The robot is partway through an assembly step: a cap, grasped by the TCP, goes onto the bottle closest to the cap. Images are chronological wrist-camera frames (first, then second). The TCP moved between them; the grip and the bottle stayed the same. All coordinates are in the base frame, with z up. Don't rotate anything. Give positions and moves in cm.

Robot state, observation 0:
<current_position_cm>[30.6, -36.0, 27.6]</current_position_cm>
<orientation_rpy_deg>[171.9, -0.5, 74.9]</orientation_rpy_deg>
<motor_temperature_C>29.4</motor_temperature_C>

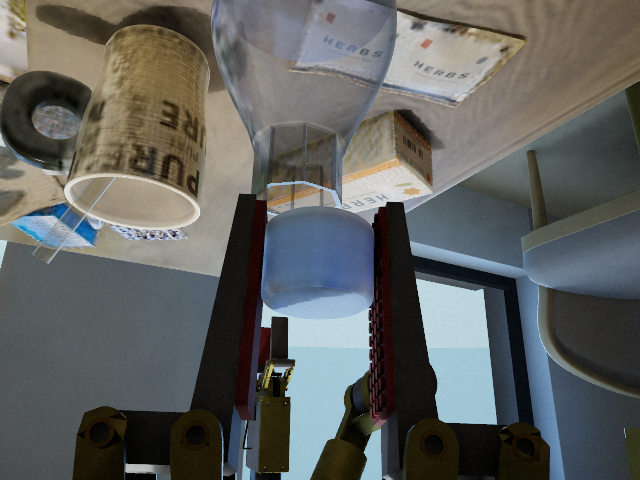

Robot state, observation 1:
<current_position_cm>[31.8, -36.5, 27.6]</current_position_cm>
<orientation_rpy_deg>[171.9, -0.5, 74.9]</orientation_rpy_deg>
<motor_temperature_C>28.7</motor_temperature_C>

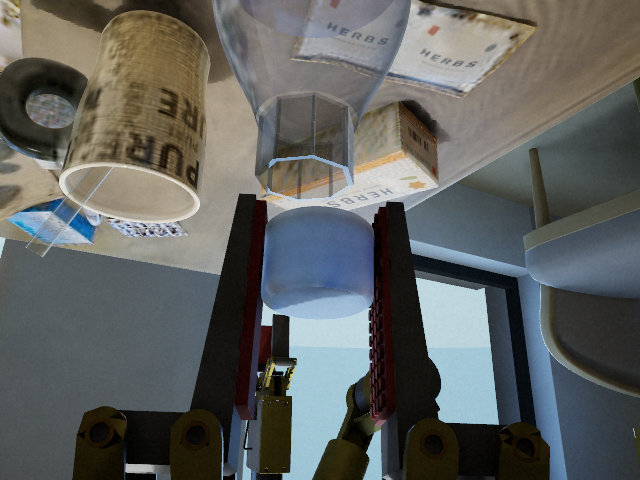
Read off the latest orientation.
[171.9, -0.5, 74.9]

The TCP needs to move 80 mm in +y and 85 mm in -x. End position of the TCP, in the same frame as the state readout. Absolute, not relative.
[23.3, -28.5, 27.6]
